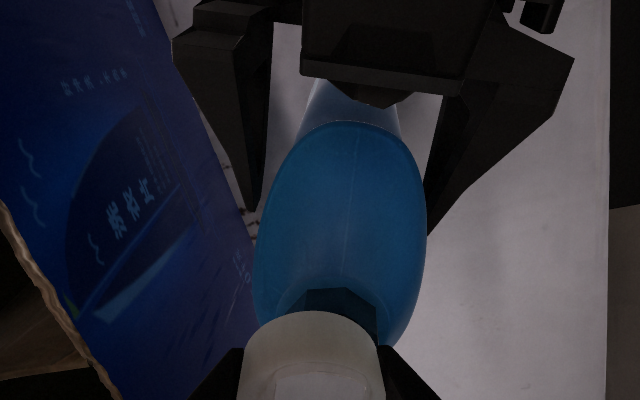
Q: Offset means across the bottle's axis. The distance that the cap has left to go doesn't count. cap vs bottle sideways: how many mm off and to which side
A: 4.6 mm, left

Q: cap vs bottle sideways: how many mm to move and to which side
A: 4.6 mm, right

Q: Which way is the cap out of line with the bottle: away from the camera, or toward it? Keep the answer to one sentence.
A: It is out of line toward the camera.

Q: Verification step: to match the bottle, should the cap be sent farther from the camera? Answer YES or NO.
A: YES

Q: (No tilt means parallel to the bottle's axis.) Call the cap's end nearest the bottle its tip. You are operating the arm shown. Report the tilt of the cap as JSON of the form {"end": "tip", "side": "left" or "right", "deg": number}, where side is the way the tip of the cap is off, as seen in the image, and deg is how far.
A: {"end": "tip", "side": "left", "deg": 6.4}
